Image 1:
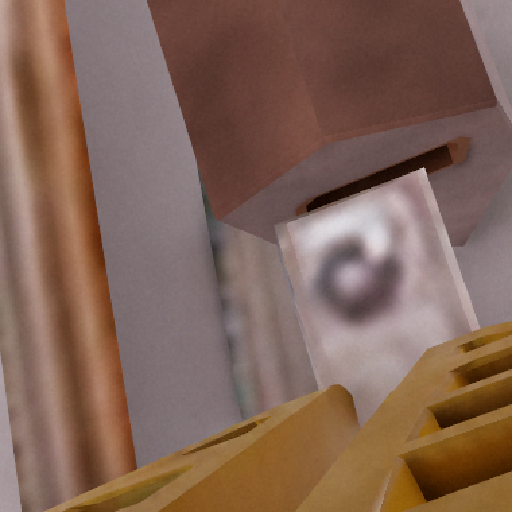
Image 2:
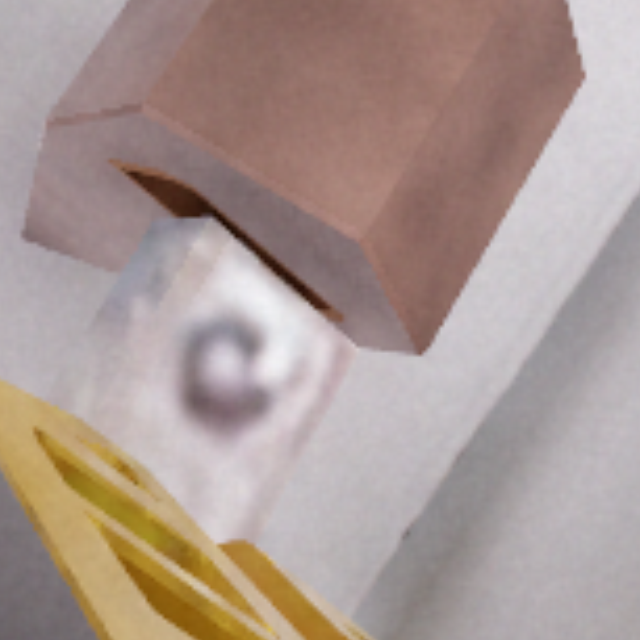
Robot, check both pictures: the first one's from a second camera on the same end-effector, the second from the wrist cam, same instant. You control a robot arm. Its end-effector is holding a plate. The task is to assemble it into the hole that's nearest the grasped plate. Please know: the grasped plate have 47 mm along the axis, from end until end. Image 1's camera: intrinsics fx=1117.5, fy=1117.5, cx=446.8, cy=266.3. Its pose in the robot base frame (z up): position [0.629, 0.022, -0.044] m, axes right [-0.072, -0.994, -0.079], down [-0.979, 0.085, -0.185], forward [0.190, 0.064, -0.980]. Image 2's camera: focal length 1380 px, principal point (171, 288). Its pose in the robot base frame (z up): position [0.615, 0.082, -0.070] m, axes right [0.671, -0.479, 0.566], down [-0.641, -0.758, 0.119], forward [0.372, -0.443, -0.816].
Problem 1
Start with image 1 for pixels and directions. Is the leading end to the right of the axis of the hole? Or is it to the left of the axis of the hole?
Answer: Left
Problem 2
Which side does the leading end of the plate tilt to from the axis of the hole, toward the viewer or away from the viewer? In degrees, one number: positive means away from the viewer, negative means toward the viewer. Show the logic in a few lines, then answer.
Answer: If it were straight, the plate would be seen about 74° from end-on
It's seen about 69° from end-on
Its tail end leans 74 - 69 = 5° toward the viewer, so its leading end points away from the viewer
Answer: 5
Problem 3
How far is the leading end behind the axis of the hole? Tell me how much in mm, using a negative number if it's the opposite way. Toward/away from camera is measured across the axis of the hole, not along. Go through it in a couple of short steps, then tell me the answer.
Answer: Image 1: leading end at (344, 202), hole at (379, 183)
Image 2: leading end at (268, 275), hole at (228, 240)
Let g be the gap along the axis, d the offset away from image 1's camera, and s the offset to the right in image 1
s ≈ -3.7 mm
In image 1 it looks 0.6 mm out along the axis: 0.96 g + 0.29 d = 0.6
In image 2 it looks 3.5 mm across the axis (right is positive): -0.61 d + 0.79 s = 3.5
Solving: g = 3.8 mm, d = -10.5 mm
Answer: -10.5
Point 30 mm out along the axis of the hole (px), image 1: (476, 464)
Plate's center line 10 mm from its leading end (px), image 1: (376, 302)
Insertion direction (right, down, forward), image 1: [-0.33, -0.92, 0.20]
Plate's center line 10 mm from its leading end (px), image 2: (197, 400)
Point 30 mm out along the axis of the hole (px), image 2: (11, 582)
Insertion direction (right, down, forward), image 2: [0.52, -0.82, 0.24]
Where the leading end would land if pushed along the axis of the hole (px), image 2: (297, 229)
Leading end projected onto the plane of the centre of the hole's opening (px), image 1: (331, 163)
